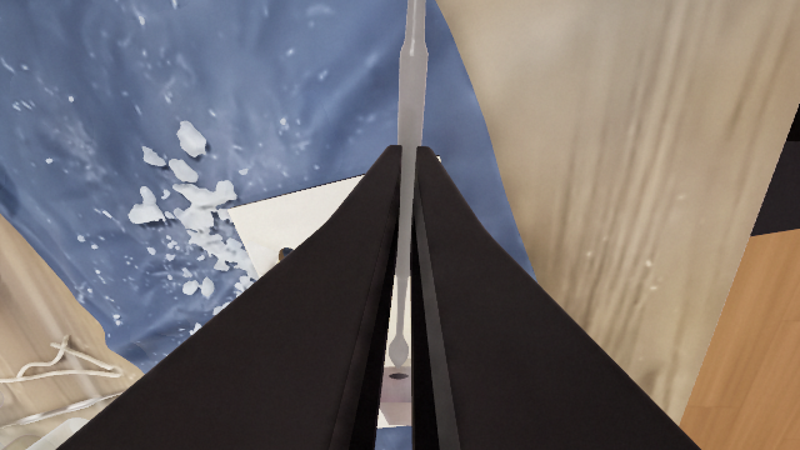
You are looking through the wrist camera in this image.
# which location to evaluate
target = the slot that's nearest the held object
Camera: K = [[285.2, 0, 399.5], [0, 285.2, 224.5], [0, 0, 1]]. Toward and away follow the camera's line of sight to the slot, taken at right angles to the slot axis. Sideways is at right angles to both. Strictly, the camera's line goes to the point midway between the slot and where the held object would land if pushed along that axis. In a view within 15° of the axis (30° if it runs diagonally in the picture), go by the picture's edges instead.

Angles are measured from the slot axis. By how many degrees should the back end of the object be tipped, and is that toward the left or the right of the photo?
12°, toward the left.

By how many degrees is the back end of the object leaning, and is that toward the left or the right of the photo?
12°, toward the right.

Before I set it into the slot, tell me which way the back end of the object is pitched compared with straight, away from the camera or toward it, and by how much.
Away from the camera by 4°

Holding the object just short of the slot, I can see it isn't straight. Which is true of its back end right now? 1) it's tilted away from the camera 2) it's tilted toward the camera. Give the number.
1

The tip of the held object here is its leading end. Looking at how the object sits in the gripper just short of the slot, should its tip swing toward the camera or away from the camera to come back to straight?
Its tip should swing 4° away from the camera.

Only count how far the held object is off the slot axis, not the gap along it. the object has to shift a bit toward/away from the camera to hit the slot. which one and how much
toward, 2 mm

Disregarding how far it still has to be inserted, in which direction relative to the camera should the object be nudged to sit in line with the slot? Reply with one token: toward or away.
toward

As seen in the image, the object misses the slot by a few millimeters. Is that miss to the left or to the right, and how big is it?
To the right, 1 mm

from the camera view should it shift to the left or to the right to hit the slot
to the left

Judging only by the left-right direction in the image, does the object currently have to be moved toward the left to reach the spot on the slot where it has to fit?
Yes
